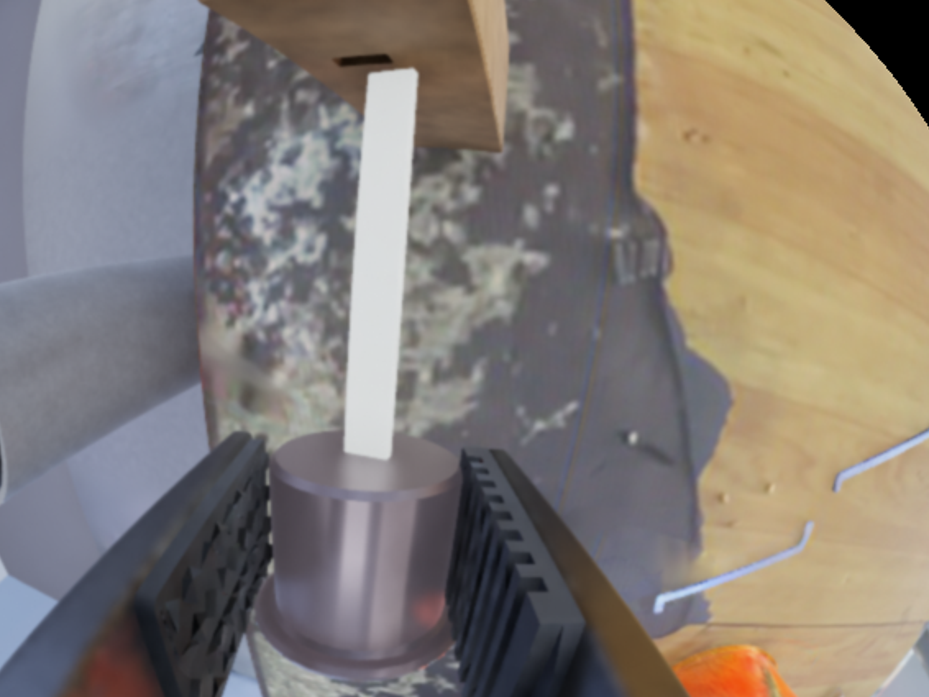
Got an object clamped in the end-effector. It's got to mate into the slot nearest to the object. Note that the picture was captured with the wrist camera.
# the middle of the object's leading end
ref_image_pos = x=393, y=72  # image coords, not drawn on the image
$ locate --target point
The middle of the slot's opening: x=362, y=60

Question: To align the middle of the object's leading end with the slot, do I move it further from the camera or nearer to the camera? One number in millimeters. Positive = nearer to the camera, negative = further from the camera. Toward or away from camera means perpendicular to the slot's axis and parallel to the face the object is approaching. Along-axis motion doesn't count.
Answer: -2.5

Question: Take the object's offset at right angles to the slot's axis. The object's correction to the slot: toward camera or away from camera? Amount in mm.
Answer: Away from camera, 2.5 mm.

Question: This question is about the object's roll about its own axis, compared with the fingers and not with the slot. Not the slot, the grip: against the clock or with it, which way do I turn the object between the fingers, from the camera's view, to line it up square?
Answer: with

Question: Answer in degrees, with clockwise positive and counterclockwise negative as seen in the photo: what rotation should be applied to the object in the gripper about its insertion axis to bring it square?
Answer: +22°

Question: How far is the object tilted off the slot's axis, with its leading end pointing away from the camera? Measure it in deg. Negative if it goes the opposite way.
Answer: +8

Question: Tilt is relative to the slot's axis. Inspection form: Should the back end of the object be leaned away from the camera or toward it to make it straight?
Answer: The back end should be leaned 8° away from the camera.

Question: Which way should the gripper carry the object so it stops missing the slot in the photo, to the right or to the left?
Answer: It should carry it to the left.

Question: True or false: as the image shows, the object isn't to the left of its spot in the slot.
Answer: True

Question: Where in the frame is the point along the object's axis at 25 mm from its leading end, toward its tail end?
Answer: x=381, y=220

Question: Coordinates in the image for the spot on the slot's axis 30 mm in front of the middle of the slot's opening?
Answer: x=348, y=234

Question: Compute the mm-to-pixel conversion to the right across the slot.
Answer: 6.5

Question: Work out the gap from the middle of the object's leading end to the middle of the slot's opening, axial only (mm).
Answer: 3.1

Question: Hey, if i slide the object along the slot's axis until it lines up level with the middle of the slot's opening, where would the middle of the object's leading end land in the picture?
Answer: x=394, y=56

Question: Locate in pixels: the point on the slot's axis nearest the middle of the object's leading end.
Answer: x=360, y=76
